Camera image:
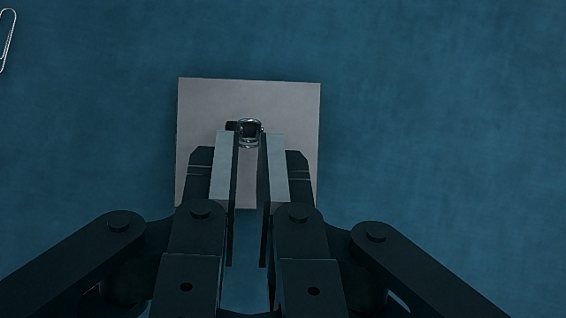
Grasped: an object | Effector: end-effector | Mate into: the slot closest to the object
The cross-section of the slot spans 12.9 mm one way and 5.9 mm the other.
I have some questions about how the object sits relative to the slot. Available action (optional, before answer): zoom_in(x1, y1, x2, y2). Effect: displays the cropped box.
zoom_in(170, 80, 270, 180)
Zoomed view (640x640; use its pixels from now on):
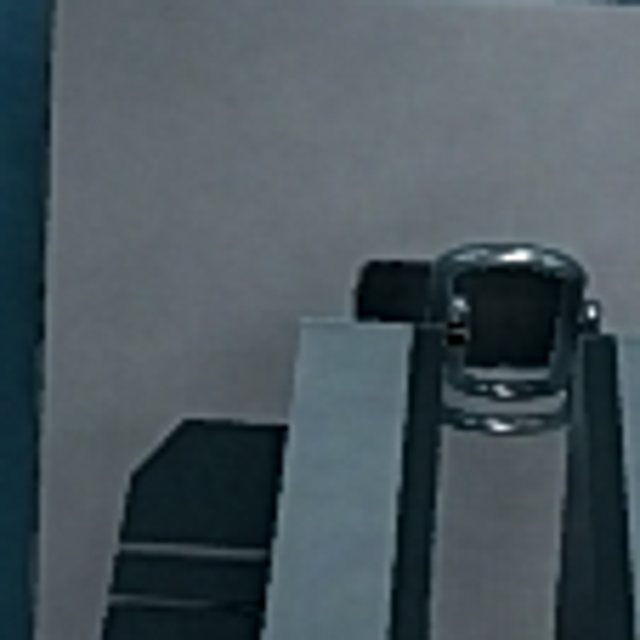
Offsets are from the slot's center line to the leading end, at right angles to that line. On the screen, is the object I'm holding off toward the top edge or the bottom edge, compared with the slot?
bottom
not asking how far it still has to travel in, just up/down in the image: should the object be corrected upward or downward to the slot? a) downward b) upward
b
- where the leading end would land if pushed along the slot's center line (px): (491, 414)
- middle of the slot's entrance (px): (468, 316)
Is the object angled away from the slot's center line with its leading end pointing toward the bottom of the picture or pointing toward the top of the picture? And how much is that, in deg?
down, 18°
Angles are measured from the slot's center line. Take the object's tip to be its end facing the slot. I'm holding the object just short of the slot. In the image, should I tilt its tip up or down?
Up
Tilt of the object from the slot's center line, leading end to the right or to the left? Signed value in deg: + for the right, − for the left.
-1
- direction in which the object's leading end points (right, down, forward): [-0.08, 0.25, 0.96]
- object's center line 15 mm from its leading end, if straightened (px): (506, 438)
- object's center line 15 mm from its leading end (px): (508, 341)
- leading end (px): (499, 428)
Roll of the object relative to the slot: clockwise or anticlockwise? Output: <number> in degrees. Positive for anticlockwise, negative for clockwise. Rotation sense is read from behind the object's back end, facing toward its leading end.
-1
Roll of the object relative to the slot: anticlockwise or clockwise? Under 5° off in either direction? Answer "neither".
neither
